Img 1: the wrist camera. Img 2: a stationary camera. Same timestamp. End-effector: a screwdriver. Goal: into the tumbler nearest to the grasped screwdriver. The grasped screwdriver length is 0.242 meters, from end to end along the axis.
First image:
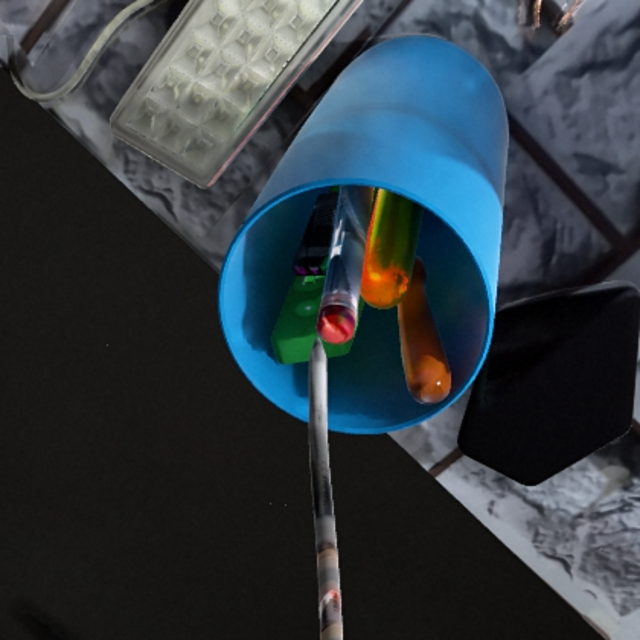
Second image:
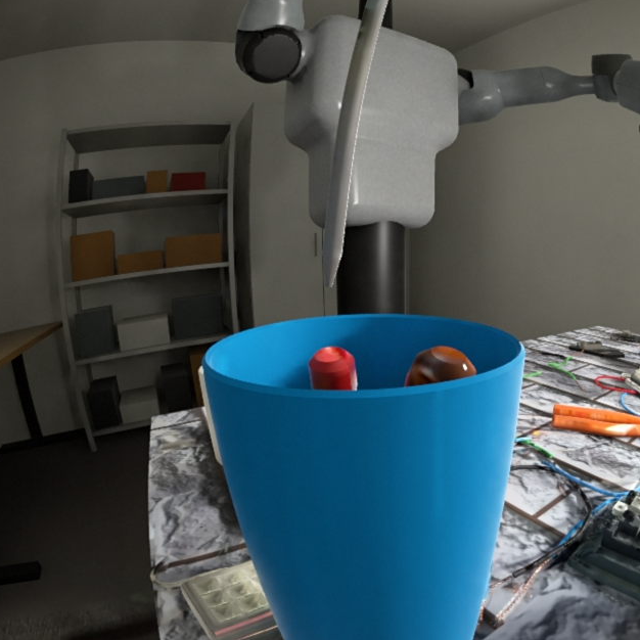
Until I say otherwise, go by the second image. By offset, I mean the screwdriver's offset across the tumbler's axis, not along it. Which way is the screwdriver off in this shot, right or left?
It's off to the left.
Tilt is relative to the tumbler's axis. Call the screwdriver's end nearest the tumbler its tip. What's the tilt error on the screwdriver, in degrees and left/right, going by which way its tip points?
12° left
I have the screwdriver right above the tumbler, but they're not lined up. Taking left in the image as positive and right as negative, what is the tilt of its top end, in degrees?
-12°
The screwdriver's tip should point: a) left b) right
b
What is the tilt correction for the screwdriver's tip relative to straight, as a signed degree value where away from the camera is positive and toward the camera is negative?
-8°
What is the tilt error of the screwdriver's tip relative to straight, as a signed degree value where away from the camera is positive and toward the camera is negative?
+8°
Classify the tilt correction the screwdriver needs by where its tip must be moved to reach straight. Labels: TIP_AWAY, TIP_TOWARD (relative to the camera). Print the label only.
TIP_TOWARD
